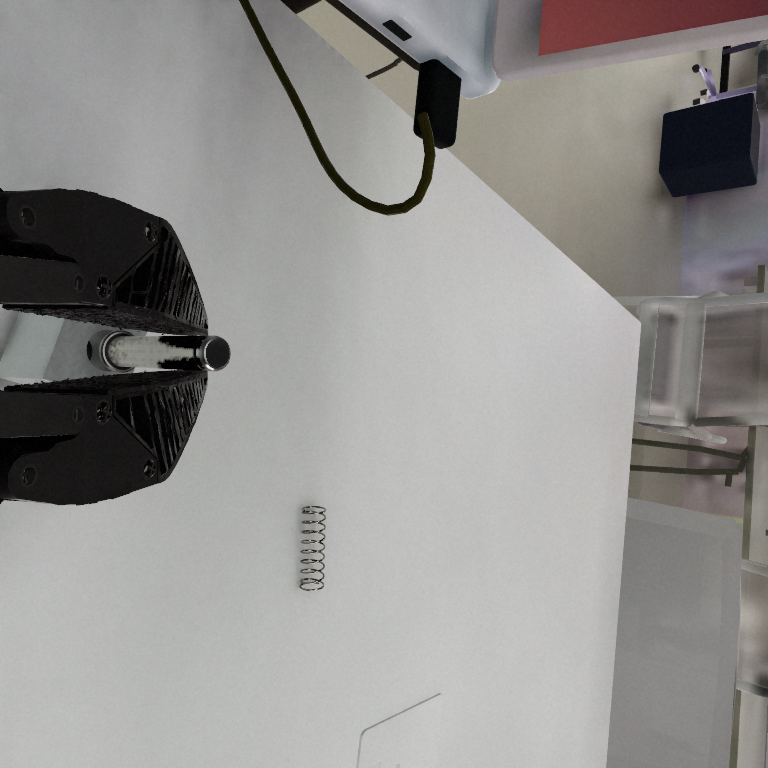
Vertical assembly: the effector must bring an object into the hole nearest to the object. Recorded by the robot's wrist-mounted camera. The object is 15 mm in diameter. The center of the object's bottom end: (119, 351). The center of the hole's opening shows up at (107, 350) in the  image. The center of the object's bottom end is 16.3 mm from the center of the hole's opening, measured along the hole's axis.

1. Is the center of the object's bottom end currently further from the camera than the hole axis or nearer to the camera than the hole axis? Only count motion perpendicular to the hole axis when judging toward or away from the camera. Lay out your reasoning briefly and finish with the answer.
Leading end at (119, 351), hole at (107, 350)
Gap along the axis ≈ 16.3 mm
Pushed straight in, it lands at (98, 351)
Its miss has a component of 9.9 px nearer to the camera
Scale that way ≈ 2.66 px/mm
Offset = 9.9 / 2.66 = 3.7 mm
So: nearer

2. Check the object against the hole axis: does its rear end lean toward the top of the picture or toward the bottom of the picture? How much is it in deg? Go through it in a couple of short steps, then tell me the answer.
Leading end at (119, 351)
50 mm back along its center line: (202, 353)
If it were straight, that would be at (201, 351)
The difference has a component of 2.2 px toward the bottom of the picture
At about 3.3 px/mm, that's 2.2 / 3.3 = 0.7 mm
Its rear end leans asin(0.7 / 50) = 1° that way, so its leading end points toward the top of the picture
So: down, 1°

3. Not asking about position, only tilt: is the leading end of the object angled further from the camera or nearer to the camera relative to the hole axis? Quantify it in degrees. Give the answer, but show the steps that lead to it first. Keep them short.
Leading end at (119, 351)
50 mm back along its center line: (202, 353)
If it were straight, that would be at (201, 351)
The difference has a component of 1.4 px further from the camera
At about 2.87 px/mm, that's 1.4 / 2.87 = 0.5 mm
Its rear end leans asin(0.5 / 50) = 1° that way, so its leading end points nearer to the camera
So: nearer, 1°

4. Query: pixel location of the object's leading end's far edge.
(139, 351)

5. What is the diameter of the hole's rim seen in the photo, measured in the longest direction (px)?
42 px

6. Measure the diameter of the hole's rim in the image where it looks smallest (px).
41 px

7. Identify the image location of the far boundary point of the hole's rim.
(128, 350)

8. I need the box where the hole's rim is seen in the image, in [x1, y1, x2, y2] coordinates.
[86, 329, 128, 371]

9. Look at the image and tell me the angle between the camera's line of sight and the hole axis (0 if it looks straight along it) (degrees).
26°

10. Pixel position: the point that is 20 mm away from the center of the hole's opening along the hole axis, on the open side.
(134, 350)

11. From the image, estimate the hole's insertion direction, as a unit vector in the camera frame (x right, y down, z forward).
[-0.78, -0.03, 0.62]

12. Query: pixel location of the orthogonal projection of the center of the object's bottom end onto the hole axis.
(129, 350)
